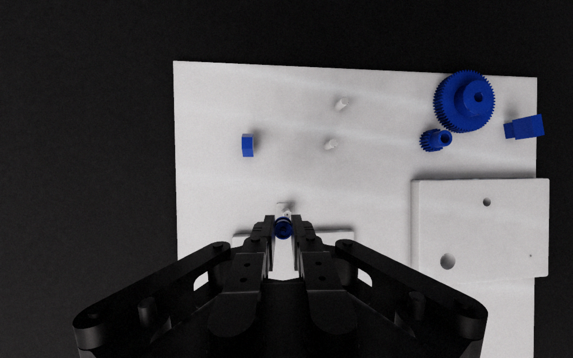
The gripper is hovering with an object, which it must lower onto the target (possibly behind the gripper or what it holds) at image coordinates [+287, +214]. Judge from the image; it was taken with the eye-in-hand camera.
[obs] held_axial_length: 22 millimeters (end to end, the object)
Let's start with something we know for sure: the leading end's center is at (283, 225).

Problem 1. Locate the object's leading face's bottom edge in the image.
(283, 234)
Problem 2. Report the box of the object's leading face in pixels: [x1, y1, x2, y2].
[273, 216, 292, 234]
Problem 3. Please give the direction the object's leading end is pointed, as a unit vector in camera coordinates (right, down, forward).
[-0.02, -0.01, 1.00]
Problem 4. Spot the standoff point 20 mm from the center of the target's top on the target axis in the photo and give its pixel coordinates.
(290, 219)
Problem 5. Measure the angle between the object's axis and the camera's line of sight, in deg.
13°
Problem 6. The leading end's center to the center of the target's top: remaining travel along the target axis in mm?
Can't tell exactly from nearly end-on: probably 16 to 37 mm. A look from the side would help.
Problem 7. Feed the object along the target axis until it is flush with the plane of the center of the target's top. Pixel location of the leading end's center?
(279, 218)
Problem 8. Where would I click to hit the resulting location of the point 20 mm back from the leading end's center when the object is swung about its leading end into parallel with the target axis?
(286, 232)
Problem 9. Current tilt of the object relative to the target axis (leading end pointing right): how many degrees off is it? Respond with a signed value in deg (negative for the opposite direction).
6
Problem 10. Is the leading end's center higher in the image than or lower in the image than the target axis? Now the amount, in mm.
lower, 3 mm
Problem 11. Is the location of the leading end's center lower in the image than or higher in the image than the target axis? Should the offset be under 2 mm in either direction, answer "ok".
lower
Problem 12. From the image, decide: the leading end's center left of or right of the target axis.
left
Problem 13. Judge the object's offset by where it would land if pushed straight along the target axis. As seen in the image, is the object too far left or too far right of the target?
Too far left
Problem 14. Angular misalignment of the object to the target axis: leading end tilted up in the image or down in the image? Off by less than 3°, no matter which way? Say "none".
none
